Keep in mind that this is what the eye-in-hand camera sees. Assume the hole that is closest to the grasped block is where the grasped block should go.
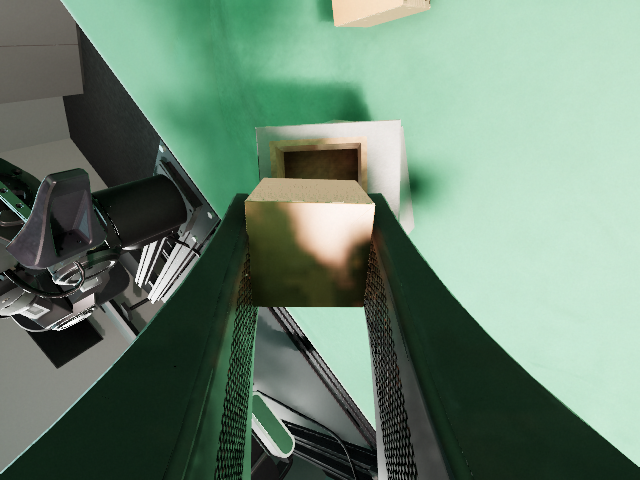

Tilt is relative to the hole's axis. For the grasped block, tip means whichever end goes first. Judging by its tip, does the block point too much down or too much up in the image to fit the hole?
up
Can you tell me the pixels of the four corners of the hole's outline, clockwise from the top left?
[275, 146], [361, 142], [362, 225], [280, 228]
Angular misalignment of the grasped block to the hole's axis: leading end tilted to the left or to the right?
Left
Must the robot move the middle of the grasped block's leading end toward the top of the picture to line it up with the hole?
Yes
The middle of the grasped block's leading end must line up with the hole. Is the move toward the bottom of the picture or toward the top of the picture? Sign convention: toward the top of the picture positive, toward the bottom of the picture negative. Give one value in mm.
+11.8
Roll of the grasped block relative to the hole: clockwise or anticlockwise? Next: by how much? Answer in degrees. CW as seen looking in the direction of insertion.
Clockwise, 4.4 degrees
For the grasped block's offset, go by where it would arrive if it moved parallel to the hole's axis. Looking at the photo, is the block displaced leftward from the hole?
Yes
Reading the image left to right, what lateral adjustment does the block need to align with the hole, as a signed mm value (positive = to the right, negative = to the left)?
+2.6 mm
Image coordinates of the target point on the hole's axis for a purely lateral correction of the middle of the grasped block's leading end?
[316, 187]
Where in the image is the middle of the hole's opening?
[319, 186]
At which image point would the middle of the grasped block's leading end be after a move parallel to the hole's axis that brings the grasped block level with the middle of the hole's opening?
[312, 216]
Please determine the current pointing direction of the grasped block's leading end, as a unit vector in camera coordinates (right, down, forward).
[-0.04, -0.39, 0.92]
